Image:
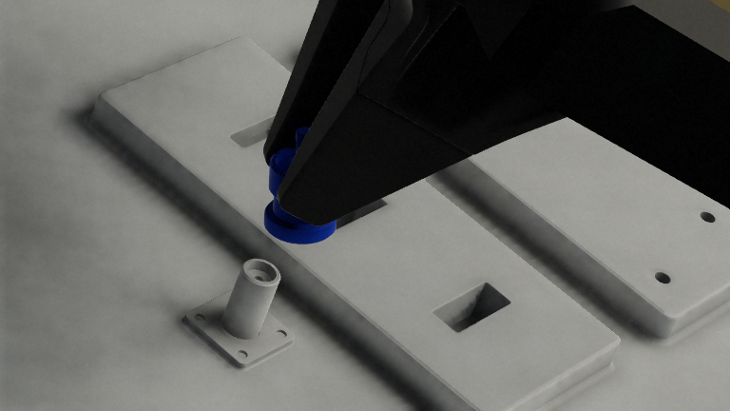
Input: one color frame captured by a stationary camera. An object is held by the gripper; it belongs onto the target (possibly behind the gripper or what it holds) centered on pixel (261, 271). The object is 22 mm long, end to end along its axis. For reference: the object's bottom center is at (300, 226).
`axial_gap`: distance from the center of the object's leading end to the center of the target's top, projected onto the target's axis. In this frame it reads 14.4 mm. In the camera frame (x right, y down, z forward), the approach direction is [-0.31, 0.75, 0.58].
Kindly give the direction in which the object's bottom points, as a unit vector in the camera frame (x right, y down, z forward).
[-0.06, 0.85, 0.52]

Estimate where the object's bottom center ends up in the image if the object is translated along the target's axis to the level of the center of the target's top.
(278, 278)

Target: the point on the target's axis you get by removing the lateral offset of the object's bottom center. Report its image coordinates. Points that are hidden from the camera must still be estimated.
(282, 218)

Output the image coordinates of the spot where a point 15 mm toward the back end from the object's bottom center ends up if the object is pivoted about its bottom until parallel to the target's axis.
(322, 169)

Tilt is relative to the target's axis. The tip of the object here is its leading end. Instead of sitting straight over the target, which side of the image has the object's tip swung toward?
Right

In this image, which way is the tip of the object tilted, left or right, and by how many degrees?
Right, 16 degrees

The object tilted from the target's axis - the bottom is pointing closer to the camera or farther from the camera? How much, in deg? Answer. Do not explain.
3° closer

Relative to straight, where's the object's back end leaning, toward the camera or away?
It's leaning away from the camera.

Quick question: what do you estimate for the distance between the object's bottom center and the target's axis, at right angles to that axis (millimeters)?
4
